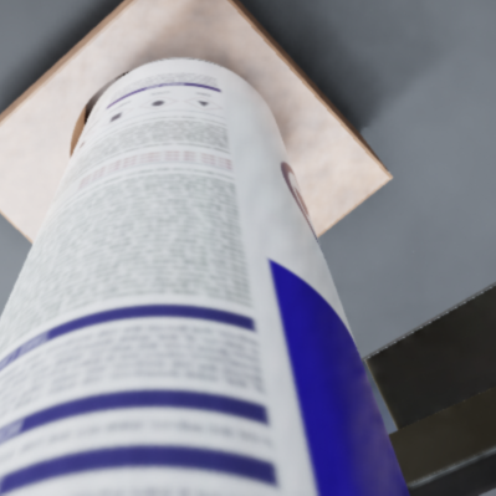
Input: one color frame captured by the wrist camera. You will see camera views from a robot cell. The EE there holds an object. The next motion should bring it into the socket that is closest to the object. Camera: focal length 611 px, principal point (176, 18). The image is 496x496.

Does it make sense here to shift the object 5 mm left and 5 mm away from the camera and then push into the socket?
Yes. It's already straight, so go ahead.
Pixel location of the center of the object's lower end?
(181, 146)
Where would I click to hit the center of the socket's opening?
(166, 158)
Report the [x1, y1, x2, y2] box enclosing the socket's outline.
[69, 64, 263, 246]
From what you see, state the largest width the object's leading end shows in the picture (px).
187 px
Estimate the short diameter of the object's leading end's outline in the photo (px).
173 px
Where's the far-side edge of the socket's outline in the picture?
(163, 247)
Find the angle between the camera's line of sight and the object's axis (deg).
24 degrees
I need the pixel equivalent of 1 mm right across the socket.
3.2
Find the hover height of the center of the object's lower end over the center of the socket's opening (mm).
1 mm
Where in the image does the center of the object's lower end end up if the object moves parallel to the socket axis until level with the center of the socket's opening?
(181, 145)
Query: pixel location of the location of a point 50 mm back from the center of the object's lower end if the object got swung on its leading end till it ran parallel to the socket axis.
(180, 231)
